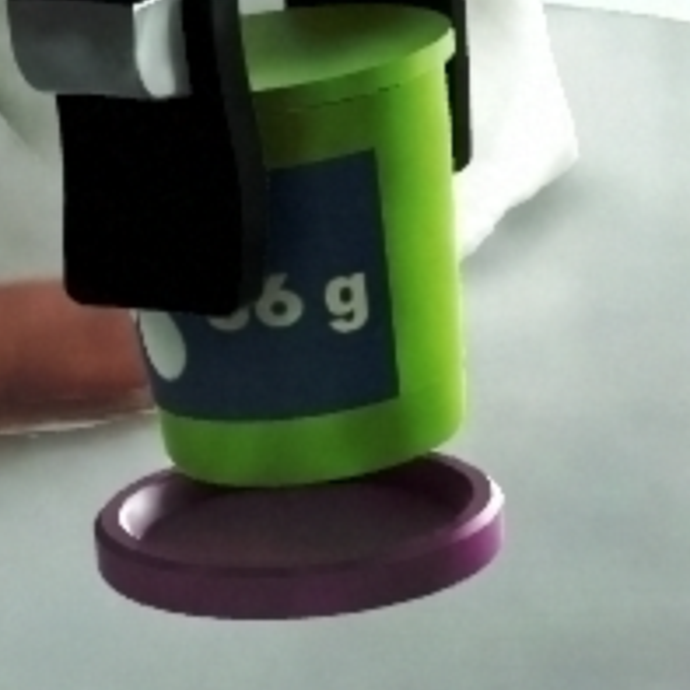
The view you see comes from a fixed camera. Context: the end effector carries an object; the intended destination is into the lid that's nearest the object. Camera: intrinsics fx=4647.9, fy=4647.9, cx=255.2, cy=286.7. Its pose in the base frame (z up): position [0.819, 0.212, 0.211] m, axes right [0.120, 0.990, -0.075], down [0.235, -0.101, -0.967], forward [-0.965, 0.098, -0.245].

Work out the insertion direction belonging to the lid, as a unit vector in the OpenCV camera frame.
[0.07, 0.97, 0.24]
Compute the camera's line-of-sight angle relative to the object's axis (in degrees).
74.5°
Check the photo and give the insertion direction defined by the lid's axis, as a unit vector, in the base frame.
[0.00, 0.00, -1.00]
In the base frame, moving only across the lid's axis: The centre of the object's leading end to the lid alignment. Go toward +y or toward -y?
-y
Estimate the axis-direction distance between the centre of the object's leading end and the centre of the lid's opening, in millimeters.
7.7 mm
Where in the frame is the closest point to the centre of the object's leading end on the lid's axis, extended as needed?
(293, 439)
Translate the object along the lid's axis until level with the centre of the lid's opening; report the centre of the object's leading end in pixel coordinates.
(321, 501)
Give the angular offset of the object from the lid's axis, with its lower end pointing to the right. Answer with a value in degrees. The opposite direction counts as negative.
3.8
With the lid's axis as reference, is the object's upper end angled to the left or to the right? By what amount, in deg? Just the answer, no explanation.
Left, 3.8°
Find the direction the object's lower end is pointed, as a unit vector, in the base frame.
[0.02, 0.06, -1.00]
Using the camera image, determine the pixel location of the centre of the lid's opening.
(297, 501)
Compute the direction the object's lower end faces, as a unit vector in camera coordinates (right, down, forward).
[0.14, 0.96, 0.23]
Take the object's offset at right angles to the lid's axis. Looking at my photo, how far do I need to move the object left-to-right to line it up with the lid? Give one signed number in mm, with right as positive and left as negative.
-2.8 mm
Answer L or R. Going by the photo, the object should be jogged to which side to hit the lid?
L
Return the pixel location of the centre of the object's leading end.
(317, 438)
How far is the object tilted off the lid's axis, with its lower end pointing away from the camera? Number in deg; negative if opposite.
-0.5
